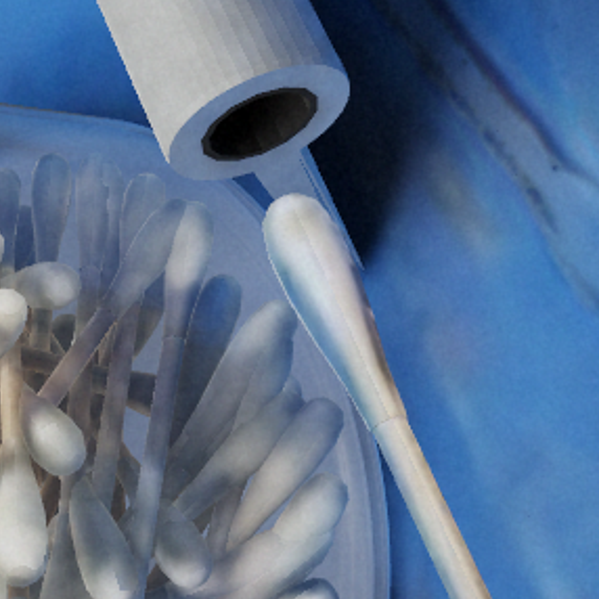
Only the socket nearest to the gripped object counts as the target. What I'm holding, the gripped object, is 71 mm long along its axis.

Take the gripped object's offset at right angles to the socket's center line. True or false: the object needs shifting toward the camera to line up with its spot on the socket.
False
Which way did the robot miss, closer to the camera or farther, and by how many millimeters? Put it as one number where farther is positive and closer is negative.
-4.6 mm
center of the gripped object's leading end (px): (283, 200)
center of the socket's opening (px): (260, 125)
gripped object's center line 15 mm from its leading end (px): (388, 424)
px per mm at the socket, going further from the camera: 6.8
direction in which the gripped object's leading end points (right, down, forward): [-0.37, -0.83, 0.41]
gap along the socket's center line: 7.5 mm
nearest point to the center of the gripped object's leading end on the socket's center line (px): (305, 221)
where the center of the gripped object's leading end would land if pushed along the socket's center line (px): (236, 100)
